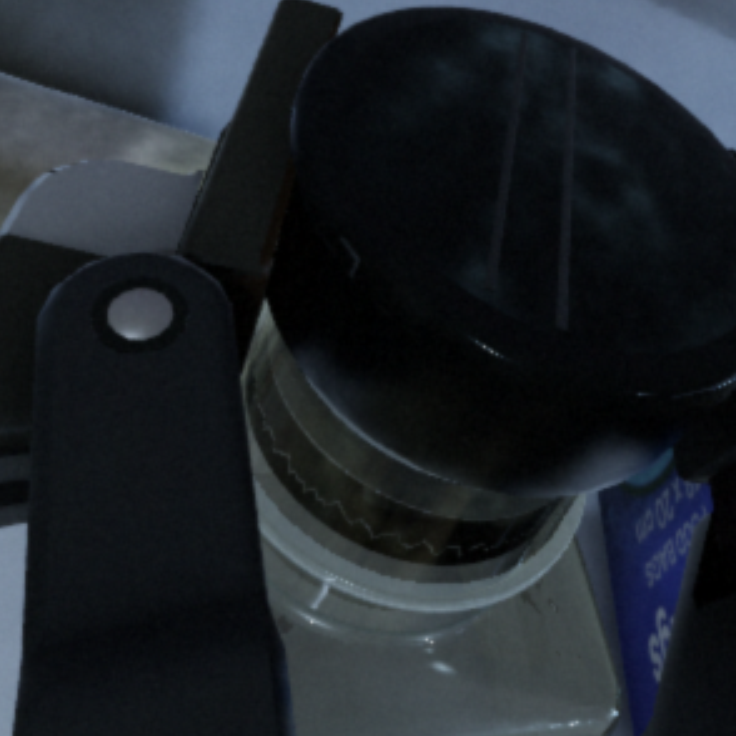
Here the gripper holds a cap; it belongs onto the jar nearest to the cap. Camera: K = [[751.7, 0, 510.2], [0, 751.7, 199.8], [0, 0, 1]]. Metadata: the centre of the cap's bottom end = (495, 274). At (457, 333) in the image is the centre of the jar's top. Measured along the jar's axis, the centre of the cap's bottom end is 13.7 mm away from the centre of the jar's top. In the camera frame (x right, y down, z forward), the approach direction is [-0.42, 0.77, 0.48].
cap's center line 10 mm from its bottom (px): (529, 219)
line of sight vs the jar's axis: 50°
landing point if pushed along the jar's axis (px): (451, 351)
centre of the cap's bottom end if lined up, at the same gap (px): (501, 257)
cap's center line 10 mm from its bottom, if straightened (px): (532, 210)

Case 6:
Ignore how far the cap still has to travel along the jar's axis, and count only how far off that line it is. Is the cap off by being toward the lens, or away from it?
Toward the lens, 3.7 mm.

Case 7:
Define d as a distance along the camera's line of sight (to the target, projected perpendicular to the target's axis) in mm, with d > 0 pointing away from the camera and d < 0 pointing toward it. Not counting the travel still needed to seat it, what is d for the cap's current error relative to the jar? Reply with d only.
-3.7

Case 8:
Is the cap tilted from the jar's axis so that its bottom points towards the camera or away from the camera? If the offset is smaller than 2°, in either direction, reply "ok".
away
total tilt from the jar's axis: 10°
